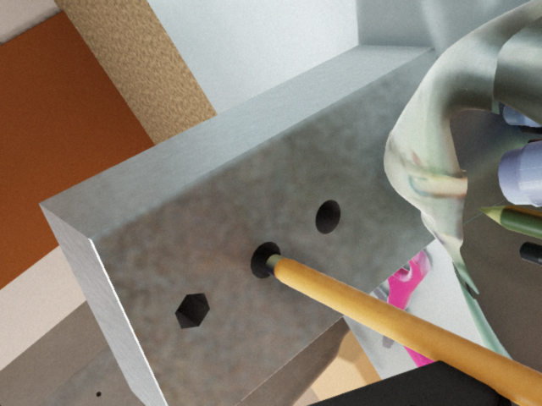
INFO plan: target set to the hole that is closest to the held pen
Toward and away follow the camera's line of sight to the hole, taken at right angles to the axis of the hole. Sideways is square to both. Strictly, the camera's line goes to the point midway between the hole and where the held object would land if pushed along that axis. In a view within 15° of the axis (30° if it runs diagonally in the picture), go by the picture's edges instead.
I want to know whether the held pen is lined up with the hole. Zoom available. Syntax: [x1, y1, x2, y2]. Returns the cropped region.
[250, 180, 390, 320]
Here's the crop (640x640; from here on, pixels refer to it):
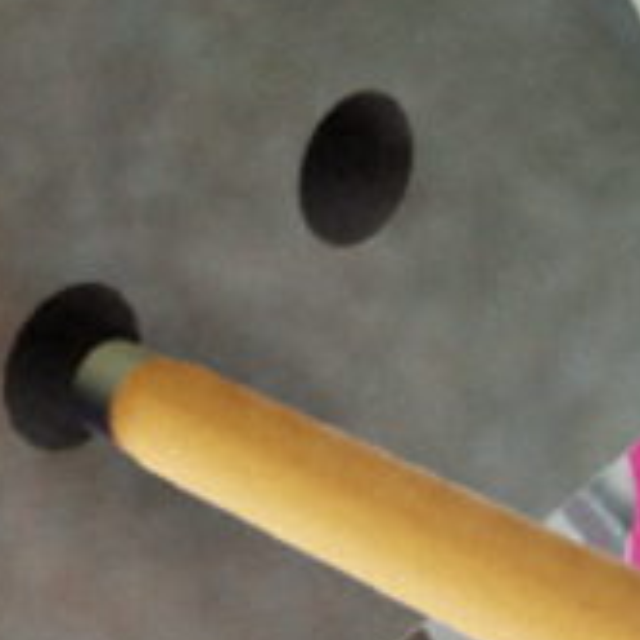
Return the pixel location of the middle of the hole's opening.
[73, 367]
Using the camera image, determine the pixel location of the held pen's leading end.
[100, 381]
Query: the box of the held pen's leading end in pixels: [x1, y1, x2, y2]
[61, 334, 137, 428]
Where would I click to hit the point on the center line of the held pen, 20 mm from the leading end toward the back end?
[290, 474]
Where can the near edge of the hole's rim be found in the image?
[14, 338]
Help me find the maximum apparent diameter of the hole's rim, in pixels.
176
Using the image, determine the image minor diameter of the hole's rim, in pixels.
125
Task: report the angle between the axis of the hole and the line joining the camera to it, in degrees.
44
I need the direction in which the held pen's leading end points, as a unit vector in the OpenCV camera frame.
[-0.59, -0.21, 0.78]
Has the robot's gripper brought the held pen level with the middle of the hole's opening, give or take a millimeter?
Yes
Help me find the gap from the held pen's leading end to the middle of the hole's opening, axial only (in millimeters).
1
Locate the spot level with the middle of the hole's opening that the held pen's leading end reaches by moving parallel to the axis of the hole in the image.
[94, 378]
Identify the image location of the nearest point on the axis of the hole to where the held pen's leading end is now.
[78, 370]
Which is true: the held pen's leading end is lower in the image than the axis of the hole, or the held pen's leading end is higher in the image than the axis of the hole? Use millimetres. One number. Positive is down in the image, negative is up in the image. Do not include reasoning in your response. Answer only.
0
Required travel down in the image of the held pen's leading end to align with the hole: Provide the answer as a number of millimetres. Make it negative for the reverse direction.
0
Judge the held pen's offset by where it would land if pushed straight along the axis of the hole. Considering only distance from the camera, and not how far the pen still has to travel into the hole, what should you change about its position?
Move it closer to the camera
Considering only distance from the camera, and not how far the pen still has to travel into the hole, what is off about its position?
It is too far from the camera
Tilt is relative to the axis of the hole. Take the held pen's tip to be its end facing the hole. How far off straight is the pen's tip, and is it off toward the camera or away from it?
4°, away from the camera
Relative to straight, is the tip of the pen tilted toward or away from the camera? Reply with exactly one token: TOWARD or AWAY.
AWAY
